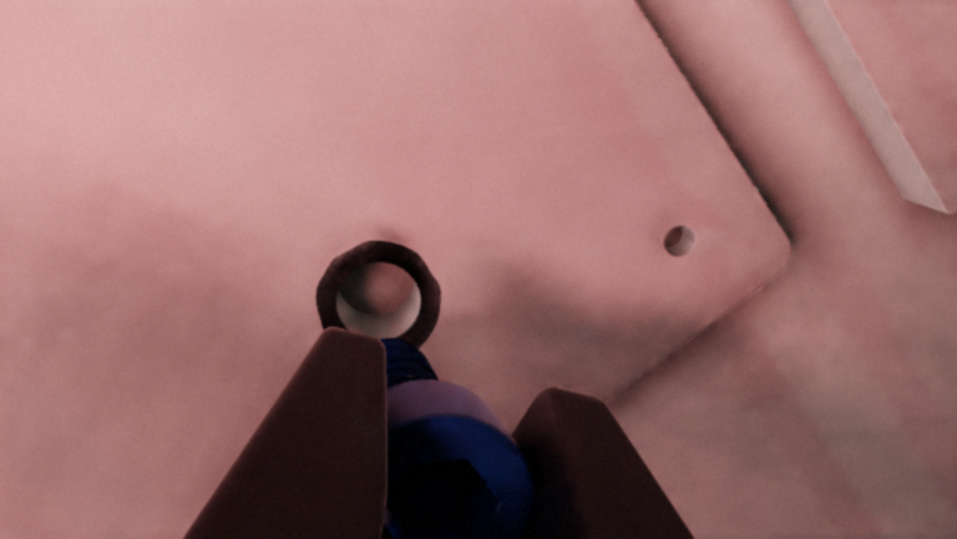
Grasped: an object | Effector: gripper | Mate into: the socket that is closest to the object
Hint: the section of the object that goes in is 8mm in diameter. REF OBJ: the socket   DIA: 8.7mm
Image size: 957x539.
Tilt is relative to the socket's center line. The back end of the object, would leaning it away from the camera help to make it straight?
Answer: Yes

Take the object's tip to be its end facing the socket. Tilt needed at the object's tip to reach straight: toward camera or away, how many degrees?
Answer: Toward, 3°

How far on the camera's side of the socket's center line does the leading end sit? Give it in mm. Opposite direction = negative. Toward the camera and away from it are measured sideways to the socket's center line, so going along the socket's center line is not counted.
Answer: -3

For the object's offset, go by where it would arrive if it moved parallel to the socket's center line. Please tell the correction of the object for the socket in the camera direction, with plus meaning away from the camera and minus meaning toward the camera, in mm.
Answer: -3 mm

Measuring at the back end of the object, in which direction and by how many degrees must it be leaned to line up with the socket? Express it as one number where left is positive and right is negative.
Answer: +5°

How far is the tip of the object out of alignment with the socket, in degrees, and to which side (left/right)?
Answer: 5 degrees, left

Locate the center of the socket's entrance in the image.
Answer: (378, 303)

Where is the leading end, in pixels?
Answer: (386, 379)

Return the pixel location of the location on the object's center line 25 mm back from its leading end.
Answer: (433, 493)

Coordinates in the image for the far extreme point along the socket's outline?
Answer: (383, 343)

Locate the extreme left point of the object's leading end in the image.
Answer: (341, 386)

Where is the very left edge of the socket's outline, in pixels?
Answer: (336, 308)

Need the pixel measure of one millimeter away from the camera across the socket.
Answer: 9.2

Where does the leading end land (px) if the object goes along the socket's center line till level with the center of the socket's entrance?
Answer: (380, 326)
